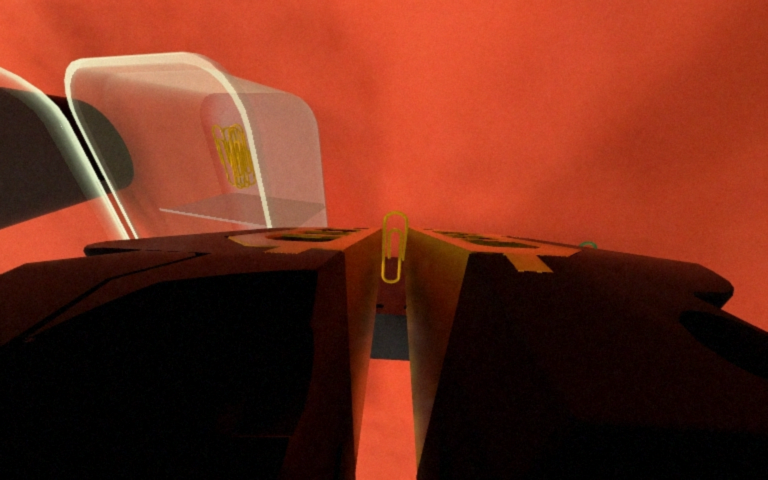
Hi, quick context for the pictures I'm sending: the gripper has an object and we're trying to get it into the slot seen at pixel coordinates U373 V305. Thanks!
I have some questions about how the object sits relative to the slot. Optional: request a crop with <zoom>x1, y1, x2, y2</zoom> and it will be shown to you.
<zoom>330, 180, 480, 330</zoom>
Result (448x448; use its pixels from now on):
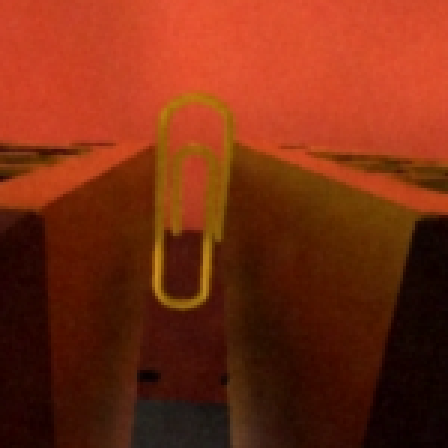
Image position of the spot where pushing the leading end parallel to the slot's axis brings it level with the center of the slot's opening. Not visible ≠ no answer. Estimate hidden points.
(178, 366)
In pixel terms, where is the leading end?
(180, 307)
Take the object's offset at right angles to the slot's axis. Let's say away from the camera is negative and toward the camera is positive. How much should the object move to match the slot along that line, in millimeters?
+2 mm
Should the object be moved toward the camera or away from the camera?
toward the camera
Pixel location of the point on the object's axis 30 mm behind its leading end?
(188, 129)
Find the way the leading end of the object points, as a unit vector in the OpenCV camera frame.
[-0.02, 0.80, 0.60]
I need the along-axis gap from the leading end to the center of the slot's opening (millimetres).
11 mm
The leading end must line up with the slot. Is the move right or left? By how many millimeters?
Left, 7 mm
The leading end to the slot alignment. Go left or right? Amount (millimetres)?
Left, 7 mm
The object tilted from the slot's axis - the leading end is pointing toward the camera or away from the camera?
Away
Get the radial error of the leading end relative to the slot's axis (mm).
7 mm
